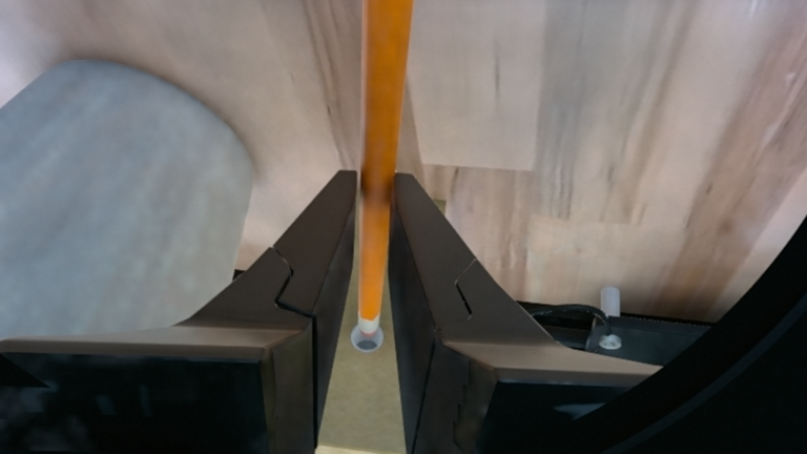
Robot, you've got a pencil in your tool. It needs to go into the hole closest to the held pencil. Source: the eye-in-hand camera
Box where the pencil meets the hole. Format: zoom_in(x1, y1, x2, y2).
zoom_in(310, 290, 420, 400)
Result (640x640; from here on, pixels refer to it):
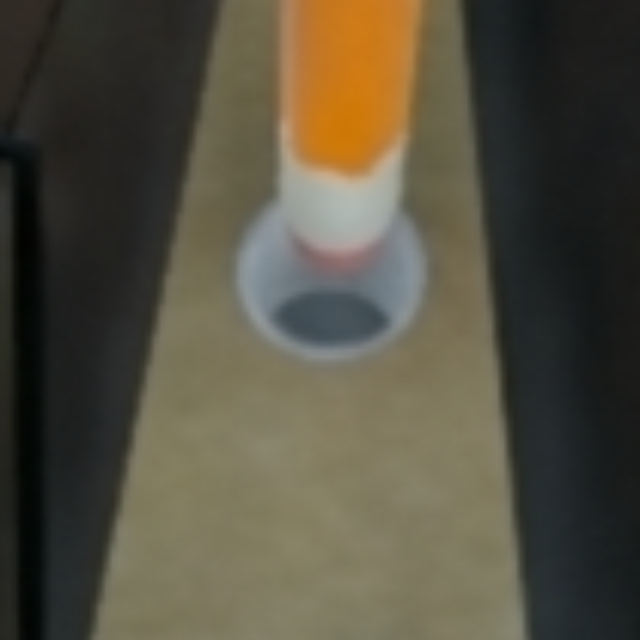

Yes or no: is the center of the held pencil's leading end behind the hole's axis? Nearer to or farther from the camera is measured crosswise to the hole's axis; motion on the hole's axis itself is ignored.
Yes

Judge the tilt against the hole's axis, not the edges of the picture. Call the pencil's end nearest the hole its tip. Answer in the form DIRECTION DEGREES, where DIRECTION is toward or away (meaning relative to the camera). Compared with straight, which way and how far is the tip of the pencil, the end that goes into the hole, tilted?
away 4.5

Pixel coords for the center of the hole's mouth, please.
(331, 269)

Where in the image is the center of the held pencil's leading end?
(337, 226)

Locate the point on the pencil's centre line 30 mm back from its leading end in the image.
(348, 51)

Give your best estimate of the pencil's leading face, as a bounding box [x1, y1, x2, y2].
[287, 178, 387, 274]

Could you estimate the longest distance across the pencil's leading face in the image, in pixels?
100 px

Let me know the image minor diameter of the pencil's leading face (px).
95 px

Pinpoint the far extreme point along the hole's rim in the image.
(335, 190)

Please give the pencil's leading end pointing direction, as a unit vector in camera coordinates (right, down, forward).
[-0.07, 0.47, 0.88]

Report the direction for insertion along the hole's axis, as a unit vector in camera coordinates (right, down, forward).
[-0.07, 0.54, 0.84]

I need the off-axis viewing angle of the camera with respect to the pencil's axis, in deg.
18.1 deg

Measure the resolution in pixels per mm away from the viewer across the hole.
15.1

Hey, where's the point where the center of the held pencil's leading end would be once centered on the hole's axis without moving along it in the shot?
(332, 251)

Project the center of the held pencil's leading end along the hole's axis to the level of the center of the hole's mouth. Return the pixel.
(336, 243)

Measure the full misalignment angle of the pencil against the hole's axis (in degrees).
4.5 deg
